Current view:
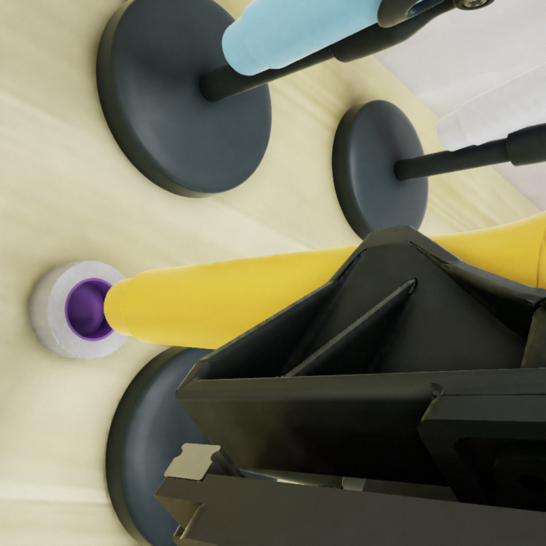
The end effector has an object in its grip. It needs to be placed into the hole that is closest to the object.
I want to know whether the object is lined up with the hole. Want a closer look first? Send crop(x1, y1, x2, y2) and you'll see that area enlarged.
crop(0, 130, 300, 430)
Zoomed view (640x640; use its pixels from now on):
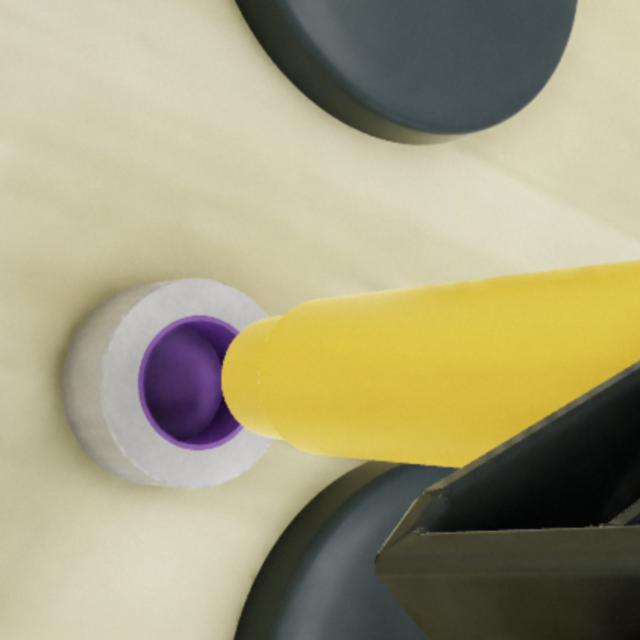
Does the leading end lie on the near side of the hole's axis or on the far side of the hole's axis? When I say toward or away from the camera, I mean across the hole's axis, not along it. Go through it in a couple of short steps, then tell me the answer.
Leading end at x=273, y=377, hole at x=201, y=382
Gap along the axis ≈ 23.6 mm
Pushed straight in, it lands at x=212, y=379
Its miss has a component of 11.3 px to the far side
Scale that way ≈ 4.17 px/mm
Offset = 11.3 / 4.17 = 2.7 mm
Final answer: Far side
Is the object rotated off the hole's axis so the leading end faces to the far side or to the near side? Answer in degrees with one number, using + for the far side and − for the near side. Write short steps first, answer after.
If it were straight, the object would be seen about 33° from end-on
It's seen about 32° from end-on
Its back end leans 33 - 32 = 1° to the near side, so its leading end points to the far side
Final answer: 1
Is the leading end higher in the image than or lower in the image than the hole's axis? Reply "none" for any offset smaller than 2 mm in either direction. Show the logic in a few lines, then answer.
Leading end at x=273, y=377, hole at x=201, y=382
Gap along the axis ≈ 23.6 mm
Pushed straight in, it lands at x=212, y=379
Its miss has a component of 2.9 px toward the top of the picture
Scale that way ≈ 4.65 px/mm
Offset = 2.9 / 4.65 = 0.6 mm
Final answer: none
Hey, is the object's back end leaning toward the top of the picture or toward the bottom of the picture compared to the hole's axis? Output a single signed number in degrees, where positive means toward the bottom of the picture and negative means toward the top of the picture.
0
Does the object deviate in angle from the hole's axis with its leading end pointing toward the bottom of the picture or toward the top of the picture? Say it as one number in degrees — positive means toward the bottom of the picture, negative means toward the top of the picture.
0
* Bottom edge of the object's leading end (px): x=274, y=437
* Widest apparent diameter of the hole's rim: 124 px
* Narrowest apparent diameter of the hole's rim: 111 px
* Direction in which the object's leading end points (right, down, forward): [-0.71, 0.05, 0.70]
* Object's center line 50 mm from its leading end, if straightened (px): x=431, y=372
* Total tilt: 1°
